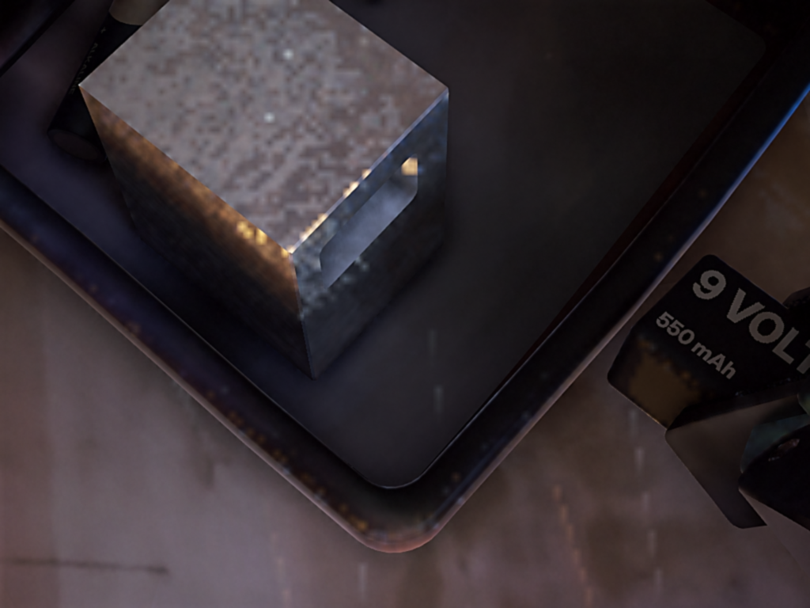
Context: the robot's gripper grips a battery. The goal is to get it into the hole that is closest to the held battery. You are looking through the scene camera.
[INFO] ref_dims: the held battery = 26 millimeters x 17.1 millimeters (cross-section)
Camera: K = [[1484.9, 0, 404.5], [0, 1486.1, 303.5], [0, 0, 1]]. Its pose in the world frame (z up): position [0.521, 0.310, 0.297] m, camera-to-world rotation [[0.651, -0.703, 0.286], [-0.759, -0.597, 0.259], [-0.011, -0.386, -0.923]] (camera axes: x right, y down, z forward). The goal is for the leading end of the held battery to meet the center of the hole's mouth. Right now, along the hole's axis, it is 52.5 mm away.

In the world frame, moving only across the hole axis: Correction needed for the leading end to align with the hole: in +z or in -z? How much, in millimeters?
7 mm -z
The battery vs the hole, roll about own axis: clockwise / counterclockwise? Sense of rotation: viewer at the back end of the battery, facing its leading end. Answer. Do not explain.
clockwise
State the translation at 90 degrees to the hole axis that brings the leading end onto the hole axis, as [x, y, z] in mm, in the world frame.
[-16.4, 0.0, -7.2]
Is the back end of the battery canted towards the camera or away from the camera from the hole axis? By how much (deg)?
1° towards
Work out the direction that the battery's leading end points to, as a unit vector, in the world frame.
[0.02, 1.00, -0.02]
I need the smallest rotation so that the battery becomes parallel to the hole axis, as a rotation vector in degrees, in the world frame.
[1, 0, 1]
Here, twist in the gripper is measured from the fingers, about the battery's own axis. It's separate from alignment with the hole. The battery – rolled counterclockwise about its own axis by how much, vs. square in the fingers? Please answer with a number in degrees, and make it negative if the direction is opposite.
-6
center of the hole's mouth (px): [370, 221]
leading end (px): [655, 314]
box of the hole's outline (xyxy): [318, 149, 417, 292]
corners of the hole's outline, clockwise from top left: [417, 149], [417, 194], [324, 292], [318, 251]
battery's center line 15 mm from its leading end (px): [724, 366]
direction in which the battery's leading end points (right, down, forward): [-0.75, -0.60, 0.28]
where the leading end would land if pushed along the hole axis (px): [427, 143]
